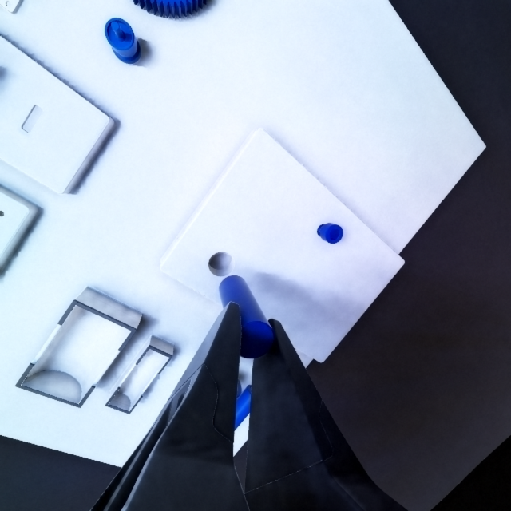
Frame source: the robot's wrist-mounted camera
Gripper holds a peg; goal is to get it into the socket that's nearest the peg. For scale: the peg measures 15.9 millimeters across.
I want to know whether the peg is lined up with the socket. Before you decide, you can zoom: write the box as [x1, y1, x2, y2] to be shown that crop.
[160, 240, 290, 370]
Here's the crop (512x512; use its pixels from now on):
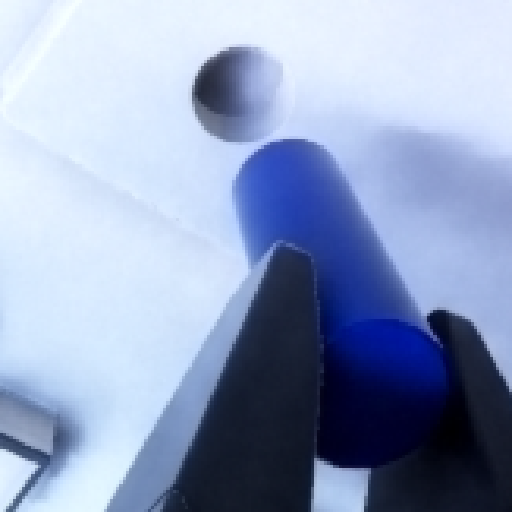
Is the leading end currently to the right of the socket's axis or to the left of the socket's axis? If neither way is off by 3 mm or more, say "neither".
neither
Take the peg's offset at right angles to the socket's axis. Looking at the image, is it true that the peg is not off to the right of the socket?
No
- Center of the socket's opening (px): (243, 95)
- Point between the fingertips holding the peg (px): (337, 302)
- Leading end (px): (288, 191)
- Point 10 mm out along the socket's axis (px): (250, 115)
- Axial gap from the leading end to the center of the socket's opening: 31 mm
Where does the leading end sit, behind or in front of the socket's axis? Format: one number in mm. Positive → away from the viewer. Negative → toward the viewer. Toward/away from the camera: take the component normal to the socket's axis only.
5
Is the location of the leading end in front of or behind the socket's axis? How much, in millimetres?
Behind, 5 mm
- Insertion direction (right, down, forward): [-0.23, -0.28, 0.93]
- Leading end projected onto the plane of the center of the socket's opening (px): (261, 116)
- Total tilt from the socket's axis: 1°
